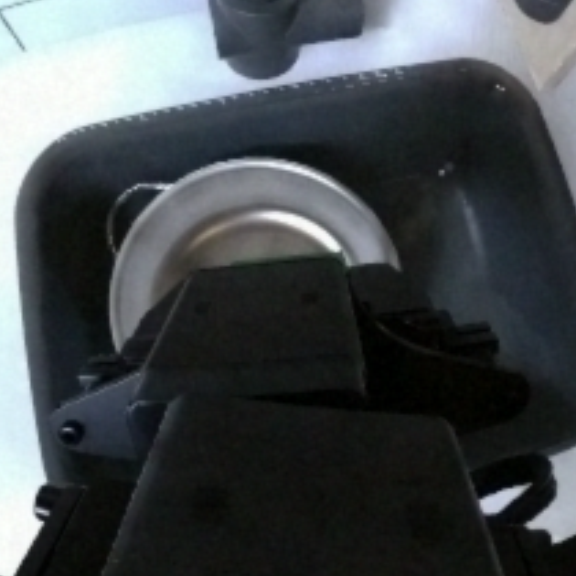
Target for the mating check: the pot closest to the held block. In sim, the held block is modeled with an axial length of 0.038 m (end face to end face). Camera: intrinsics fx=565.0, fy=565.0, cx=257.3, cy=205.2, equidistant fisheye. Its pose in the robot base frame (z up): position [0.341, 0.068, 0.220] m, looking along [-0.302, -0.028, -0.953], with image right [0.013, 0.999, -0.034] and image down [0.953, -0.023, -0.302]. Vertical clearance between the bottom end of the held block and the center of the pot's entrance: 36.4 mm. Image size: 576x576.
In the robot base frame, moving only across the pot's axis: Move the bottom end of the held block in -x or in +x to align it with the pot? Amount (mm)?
4.1 mm -x
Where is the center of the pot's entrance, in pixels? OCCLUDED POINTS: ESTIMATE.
[255, 298]
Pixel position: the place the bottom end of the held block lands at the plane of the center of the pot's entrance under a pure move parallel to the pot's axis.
[289, 308]
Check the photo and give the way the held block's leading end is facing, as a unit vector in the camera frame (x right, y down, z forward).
[0.09, -0.07, 0.99]
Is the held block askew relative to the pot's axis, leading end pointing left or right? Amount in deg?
Hard to tell from this view: somewhere between 5° left and 43° right. A closer look or another angle would help.
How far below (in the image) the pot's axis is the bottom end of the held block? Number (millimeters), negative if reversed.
3.9
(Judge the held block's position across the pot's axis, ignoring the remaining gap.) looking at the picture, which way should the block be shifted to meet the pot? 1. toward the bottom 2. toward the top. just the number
2
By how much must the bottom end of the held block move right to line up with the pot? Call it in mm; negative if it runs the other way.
-13.6
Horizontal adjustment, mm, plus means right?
-13.6 mm
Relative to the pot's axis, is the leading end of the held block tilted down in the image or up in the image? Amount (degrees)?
Can't tell exactly from this view: probably between 59° up and 11° up. A closer look or another angle would help.
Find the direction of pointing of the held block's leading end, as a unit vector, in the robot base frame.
[-0.36, 0.07, -0.93]
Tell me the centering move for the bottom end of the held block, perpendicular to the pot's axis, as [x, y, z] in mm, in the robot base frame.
[-4.1, -13.5, 0.0]
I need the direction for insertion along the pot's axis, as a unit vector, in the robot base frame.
[0.00, 0.00, -1.00]
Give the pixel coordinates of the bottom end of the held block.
[291, 294]
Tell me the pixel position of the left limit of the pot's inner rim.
[115, 297]
